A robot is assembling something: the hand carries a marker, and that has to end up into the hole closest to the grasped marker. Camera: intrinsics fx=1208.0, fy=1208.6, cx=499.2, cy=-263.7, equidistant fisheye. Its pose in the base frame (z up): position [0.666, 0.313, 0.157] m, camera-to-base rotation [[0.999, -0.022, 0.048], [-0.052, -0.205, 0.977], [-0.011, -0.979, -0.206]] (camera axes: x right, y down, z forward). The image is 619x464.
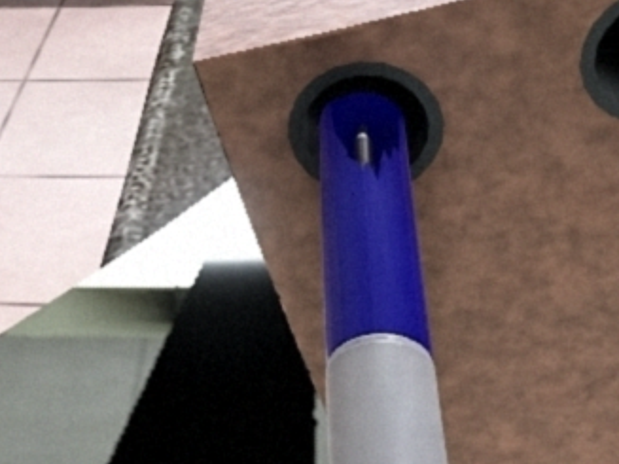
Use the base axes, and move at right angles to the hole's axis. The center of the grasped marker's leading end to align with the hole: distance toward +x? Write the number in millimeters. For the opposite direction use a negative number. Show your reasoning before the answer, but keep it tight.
Move to the right ≈ 0.5 mm, along [1.00, 0.09, 0.02]
Move further from the camera ≈ 2.3 mm, along [0.02, 0.00, -1.00]
x: 0.5 × 1.0 + 2.3 × 0.02 = 0.5 mm
=> 0.5
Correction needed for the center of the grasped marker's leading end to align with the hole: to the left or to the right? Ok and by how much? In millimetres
0.5 mm right
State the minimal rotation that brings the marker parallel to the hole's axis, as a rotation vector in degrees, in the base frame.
[-8, -1, 1]
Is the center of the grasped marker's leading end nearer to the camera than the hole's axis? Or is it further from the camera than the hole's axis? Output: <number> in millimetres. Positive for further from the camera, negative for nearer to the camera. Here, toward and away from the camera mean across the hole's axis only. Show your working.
Leading end at [361, 123], hole at [366, 130]
Gap along the axis ≈ 2.2 mm
Pushed straight in, it lands at [360, 114]
Its miss has a component of 16.2 px nearer to the camera
Scale that way ≈ 7.01 px/mm
Offset = 16.2 / 7.01 = 2.3 mm
=> -2.3
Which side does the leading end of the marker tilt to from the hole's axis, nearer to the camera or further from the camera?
Nearer
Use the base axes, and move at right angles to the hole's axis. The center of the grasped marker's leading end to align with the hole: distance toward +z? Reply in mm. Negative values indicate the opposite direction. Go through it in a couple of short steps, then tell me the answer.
Move to the right ≈ 0.5 mm, along [1.00, 0.09, 0.02]
Move further from the camera ≈ 2.3 mm, along [0.02, 0.00, -1.00]
z: 0.5 × 0.02 + 2.3 × -1.0 = -2.3 mm
=> -2.3
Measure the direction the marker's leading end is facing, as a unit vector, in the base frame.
[-0.08, 0.99, 0.15]
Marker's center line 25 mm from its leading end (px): [372, 269]
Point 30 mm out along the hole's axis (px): [380, 276]
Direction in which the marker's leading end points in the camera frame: [-0.14, -0.34, 0.93]
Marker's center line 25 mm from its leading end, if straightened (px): [372, 242]
